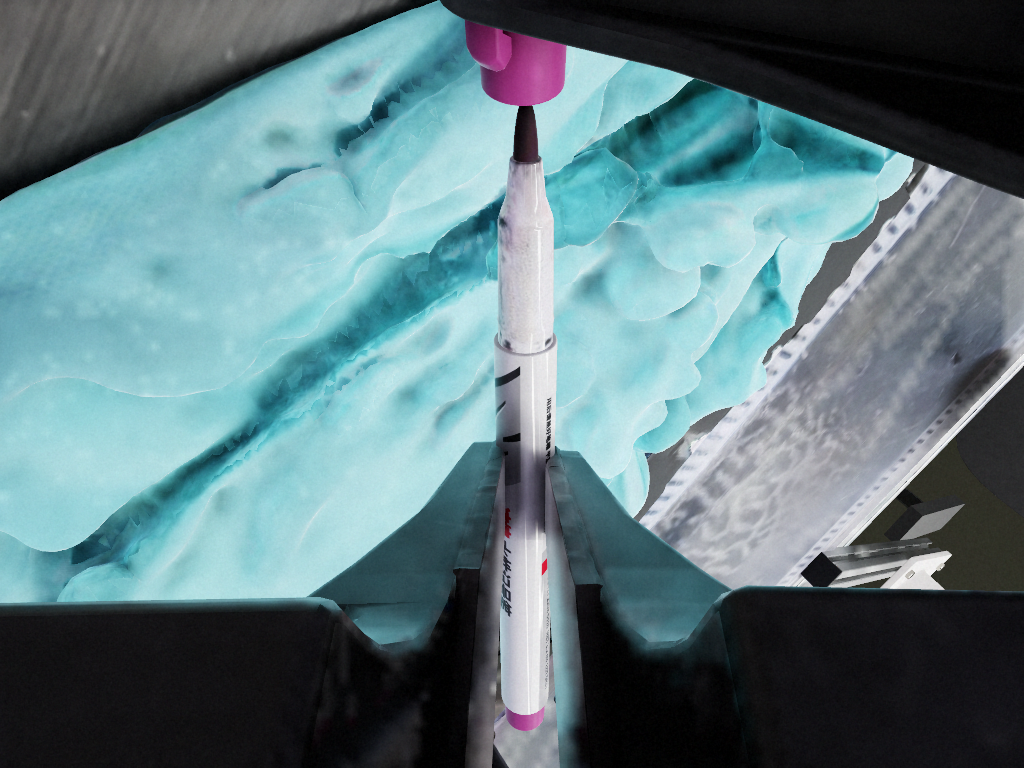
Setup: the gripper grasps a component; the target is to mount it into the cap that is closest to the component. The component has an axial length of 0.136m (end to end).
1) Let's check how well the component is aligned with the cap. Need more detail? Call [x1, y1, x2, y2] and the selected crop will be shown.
[390, 0, 720, 330]
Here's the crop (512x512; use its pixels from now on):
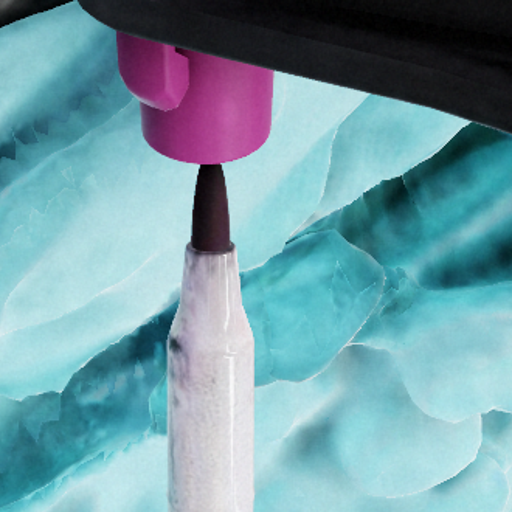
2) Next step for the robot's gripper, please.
Swing the component's rear end 16° away from the viewer, pivoting on its leading end. Then guide it straight in.
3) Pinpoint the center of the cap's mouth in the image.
[206, 130]
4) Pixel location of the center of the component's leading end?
[210, 159]
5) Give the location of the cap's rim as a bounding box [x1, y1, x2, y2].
[151, 101, 260, 160]
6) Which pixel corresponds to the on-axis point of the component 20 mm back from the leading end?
[210, 376]
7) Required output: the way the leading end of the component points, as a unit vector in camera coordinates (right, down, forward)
[-0.01, -0.82, -0.57]
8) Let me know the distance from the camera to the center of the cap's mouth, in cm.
11.3 cm
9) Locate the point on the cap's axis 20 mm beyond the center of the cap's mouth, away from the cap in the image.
[207, 322]
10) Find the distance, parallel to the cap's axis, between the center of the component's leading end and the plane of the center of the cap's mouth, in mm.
2.7 mm
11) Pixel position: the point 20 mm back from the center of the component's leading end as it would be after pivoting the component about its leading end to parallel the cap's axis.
[211, 344]
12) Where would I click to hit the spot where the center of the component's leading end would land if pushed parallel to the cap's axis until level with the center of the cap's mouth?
[210, 130]
